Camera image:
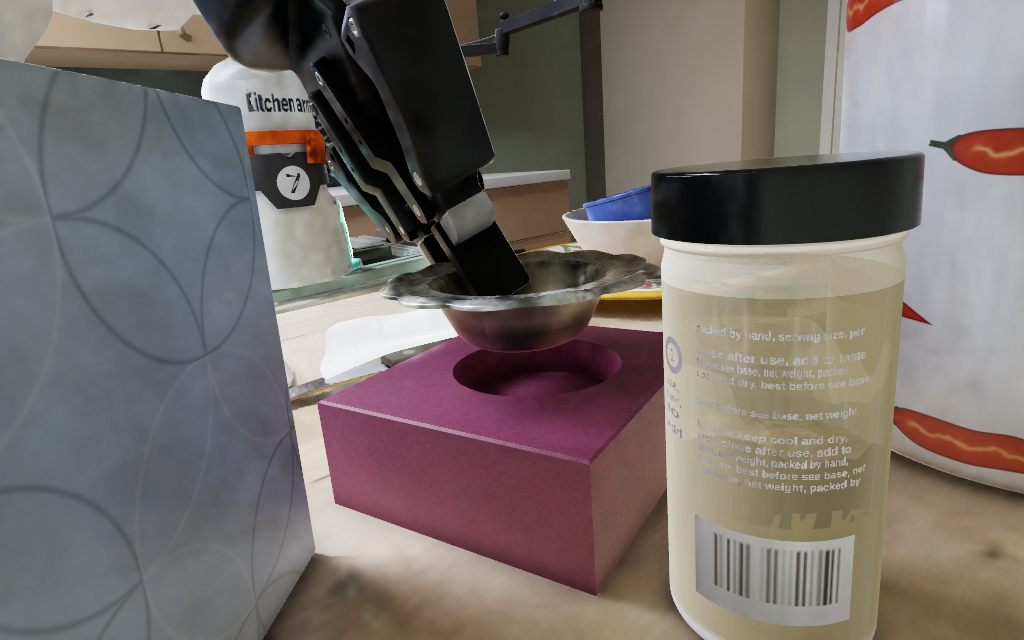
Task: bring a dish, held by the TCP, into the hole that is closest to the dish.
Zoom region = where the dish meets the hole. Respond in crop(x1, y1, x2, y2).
crop(390, 260, 700, 570)
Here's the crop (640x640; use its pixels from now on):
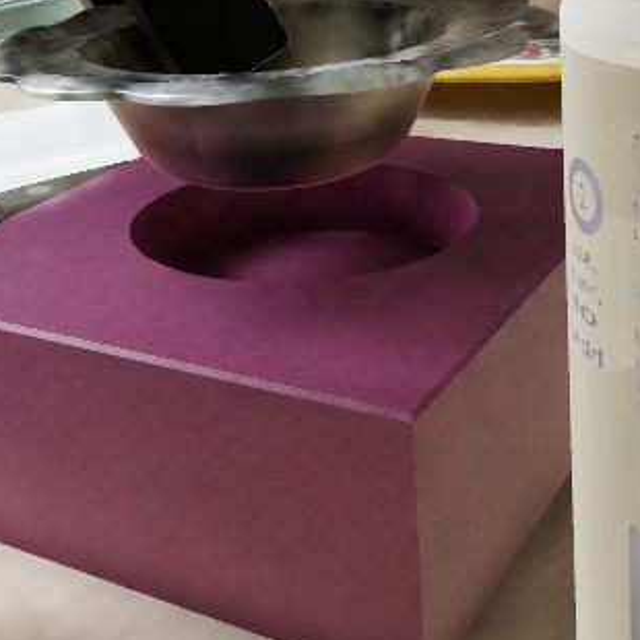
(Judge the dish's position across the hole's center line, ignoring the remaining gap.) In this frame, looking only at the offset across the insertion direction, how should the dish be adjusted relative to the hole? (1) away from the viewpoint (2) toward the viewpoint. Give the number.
1
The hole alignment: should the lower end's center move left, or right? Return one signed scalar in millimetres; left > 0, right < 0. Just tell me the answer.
-4
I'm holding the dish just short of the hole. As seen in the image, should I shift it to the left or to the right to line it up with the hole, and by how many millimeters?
To the right, 4 mm
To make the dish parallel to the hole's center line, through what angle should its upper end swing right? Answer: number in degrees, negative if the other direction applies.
0
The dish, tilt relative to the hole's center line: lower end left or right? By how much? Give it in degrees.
0°
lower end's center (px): (276, 160)
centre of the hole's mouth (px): (301, 214)
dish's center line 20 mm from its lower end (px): (266, 45)
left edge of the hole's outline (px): (129, 226)
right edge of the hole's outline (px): (475, 201)
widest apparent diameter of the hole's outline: 348 px
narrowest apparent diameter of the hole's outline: 119 px
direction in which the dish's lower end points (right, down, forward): [0.08, 0.96, 0.25]
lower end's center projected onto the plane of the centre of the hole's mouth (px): (280, 223)
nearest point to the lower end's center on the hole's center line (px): (297, 151)
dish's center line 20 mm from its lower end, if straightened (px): (267, 46)
